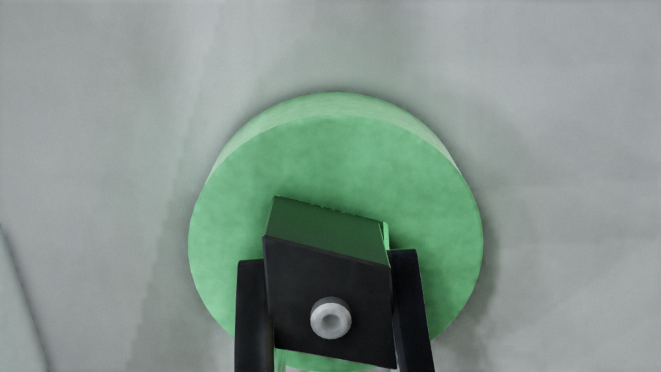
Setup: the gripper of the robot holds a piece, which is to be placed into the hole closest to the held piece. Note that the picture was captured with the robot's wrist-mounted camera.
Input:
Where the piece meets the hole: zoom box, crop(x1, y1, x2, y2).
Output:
crop(190, 62, 500, 372)
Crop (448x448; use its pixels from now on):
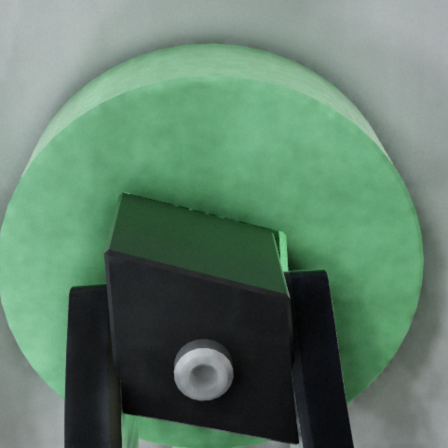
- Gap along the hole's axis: 3 mm
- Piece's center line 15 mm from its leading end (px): [205, 319]

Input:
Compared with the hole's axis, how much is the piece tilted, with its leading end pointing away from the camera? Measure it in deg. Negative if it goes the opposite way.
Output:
5.9

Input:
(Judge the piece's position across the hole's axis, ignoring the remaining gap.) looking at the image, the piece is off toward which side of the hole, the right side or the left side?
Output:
the left side

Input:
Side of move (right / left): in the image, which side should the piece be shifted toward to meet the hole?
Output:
Right
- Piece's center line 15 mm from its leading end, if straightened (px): [205, 328]
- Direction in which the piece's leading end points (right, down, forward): [-0.01, -0.30, 0.95]

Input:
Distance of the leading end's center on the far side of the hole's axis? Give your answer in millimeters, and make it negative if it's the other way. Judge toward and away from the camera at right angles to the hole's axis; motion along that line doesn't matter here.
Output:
-3

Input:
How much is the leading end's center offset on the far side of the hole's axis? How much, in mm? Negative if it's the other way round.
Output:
-3
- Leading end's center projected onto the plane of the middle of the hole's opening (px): [203, 269]
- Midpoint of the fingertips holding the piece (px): [204, 302]
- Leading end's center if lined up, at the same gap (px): [211, 291]
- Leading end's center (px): [204, 277]
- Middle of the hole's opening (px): [210, 283]
